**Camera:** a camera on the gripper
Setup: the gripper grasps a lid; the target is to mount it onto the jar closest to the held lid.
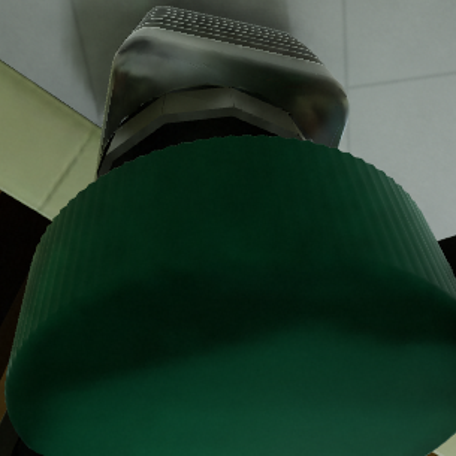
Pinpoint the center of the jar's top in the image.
(211, 231)
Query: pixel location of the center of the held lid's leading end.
(232, 299)
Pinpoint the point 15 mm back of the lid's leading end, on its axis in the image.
(242, 378)
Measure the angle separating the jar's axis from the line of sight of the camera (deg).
29
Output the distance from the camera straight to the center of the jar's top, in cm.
12.5 cm
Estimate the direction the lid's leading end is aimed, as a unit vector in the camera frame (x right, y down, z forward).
[-0.05, -0.62, 0.78]
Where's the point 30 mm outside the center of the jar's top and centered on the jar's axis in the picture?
(216, 310)
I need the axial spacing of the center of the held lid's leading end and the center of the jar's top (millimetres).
35.0
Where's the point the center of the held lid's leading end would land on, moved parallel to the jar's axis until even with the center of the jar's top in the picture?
(222, 207)
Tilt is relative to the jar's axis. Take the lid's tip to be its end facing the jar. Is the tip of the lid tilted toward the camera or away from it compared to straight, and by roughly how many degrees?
Toward the camera, 14°
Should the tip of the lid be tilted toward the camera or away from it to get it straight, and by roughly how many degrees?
Away from the camera, 14°
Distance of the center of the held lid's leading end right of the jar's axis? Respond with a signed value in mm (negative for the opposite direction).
3.0
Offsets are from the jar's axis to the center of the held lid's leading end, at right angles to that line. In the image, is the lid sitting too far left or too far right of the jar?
Right
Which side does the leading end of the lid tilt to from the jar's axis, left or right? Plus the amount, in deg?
2° left
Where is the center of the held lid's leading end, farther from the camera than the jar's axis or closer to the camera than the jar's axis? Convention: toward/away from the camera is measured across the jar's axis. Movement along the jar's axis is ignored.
Closer
